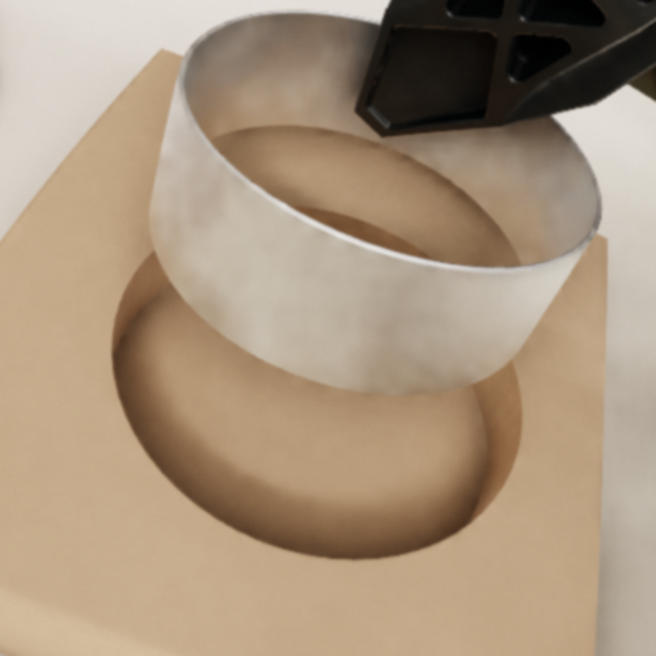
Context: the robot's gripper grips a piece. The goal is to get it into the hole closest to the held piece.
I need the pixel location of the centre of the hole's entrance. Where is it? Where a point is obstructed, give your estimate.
(328, 358)

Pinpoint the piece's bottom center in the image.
(350, 238)

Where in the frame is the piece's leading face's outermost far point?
(397, 148)

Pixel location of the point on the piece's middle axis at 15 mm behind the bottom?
(394, 134)

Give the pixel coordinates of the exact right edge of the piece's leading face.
(532, 318)

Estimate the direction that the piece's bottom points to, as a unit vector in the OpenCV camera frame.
[-0.42, 0.62, 0.66]

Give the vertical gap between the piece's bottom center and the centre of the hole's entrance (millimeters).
8.9 mm

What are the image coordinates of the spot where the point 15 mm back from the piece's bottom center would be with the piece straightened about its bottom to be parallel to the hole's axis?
(395, 141)

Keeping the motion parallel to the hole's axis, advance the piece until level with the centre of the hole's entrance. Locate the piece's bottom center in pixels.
(328, 287)

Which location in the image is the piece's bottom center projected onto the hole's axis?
(351, 309)

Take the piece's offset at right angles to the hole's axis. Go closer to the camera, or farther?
Closer.

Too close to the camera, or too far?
Too far.

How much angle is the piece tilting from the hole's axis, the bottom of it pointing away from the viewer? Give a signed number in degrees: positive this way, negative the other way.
-5

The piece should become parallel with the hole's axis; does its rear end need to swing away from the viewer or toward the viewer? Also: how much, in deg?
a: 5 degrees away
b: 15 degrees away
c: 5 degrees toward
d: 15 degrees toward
c

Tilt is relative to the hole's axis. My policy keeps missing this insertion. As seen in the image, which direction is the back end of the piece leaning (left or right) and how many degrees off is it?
Left, 2 degrees

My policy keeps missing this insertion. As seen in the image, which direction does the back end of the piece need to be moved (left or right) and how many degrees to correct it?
Right, 2 degrees

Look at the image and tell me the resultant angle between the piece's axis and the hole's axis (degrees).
5 degrees
